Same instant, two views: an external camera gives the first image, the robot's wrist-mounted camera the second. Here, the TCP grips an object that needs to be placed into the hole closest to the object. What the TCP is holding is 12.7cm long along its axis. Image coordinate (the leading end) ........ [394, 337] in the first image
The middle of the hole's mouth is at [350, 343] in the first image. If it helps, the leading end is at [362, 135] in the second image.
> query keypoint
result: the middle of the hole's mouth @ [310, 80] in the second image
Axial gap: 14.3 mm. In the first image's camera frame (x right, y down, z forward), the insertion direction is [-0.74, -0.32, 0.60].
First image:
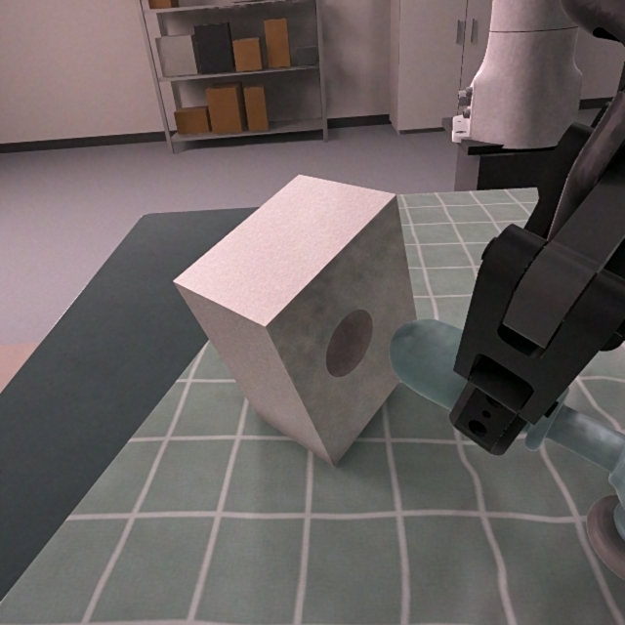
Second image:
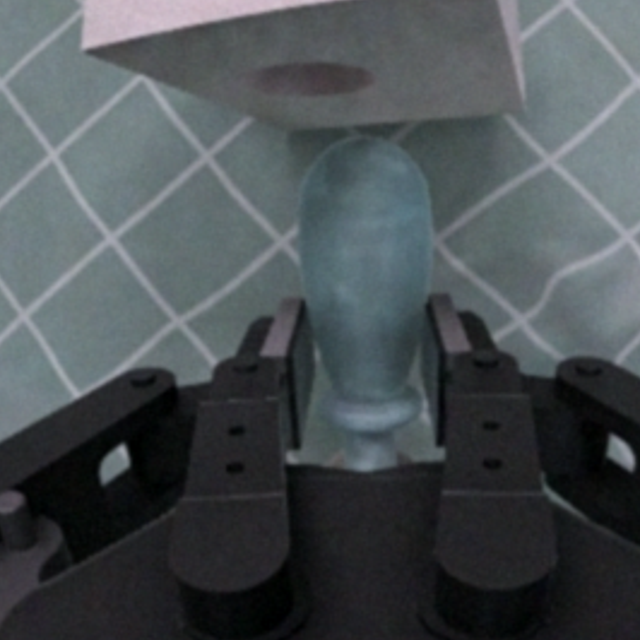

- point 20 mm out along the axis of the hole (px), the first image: [388, 360]
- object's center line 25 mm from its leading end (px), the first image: [446, 364]
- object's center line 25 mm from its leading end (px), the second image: [365, 242]
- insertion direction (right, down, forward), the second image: [-0.02, -1.00, 0.05]
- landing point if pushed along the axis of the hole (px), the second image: [361, 76]
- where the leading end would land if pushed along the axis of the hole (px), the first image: [367, 326]
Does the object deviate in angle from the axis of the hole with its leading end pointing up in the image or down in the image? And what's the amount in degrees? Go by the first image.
5 degrees up
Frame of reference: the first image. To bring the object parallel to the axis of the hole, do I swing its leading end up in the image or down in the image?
down
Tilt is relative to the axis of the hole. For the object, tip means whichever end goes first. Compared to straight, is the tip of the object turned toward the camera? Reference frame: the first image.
Yes
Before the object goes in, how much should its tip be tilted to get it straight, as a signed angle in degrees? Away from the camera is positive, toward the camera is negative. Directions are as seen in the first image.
+5°
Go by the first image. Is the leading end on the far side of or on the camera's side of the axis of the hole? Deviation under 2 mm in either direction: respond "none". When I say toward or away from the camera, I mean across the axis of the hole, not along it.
far side
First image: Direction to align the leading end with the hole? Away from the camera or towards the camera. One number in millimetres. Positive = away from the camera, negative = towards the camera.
-7.7
